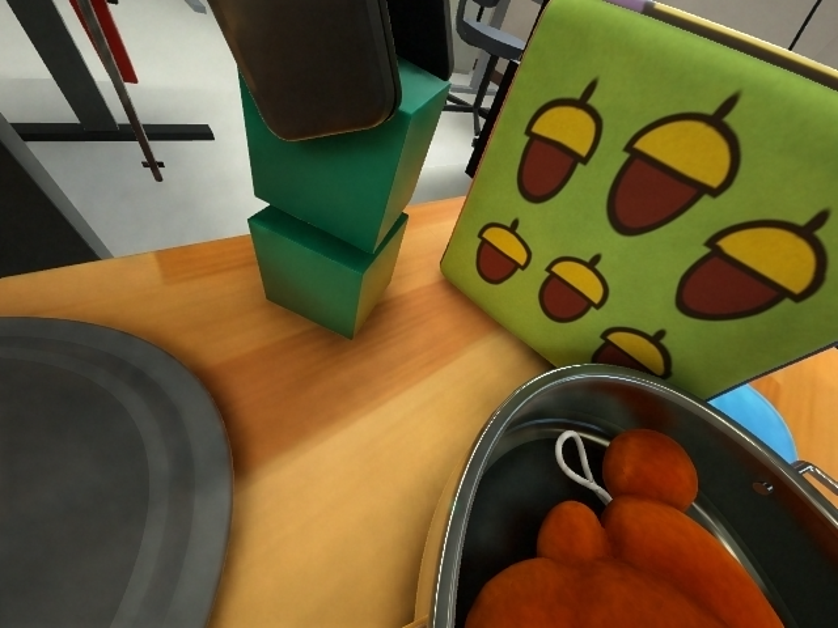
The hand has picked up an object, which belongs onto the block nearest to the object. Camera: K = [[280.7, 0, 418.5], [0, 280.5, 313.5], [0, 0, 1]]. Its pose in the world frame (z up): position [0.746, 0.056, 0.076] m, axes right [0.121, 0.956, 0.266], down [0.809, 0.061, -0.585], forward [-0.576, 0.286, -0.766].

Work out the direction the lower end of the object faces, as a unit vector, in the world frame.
[-0.02, -0.07, -1.00]

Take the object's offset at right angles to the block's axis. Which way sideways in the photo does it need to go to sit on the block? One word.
left

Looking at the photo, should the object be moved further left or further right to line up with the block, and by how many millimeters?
Further left, 1.2 mm

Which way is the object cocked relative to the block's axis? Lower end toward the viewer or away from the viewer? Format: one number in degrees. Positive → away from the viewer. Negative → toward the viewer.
1

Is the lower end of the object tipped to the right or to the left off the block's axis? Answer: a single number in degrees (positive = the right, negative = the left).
-4

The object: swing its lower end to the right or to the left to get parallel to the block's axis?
Right

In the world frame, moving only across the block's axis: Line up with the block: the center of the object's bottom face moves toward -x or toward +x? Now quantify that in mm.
+x, 4.2 mm

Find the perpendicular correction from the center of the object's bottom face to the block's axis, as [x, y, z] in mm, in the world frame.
[4.2, -1.1, 0.0]

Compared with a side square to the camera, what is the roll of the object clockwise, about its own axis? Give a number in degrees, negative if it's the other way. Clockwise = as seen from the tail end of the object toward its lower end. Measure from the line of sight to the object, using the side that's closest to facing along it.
22

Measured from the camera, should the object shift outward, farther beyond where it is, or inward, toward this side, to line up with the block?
Inward

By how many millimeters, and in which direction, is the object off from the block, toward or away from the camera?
4.2 mm away from the camera

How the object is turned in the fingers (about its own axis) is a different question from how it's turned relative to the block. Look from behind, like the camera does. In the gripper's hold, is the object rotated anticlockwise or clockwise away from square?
It's rotated anticlockwise by 2 degrees.

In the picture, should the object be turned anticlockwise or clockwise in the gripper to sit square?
clockwise

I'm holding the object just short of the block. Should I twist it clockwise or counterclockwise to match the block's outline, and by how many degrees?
Clockwise, 3 degrees.

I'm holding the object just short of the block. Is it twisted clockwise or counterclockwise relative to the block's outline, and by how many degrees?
Counterclockwise, 3 degrees.

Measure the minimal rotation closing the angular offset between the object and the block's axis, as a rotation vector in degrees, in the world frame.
[4, -1, 0]
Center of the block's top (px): (338, 216)
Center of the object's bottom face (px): (343, 198)
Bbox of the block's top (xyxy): [244, 171, 410, 275]
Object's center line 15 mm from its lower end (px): (352, 138)
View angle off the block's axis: 54°
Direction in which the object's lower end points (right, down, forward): [-0.33, 0.56, 0.76]
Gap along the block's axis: 2.7 mm
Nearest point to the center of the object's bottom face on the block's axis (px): (338, 207)
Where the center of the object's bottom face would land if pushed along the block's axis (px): (343, 207)
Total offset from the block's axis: 4.3 mm
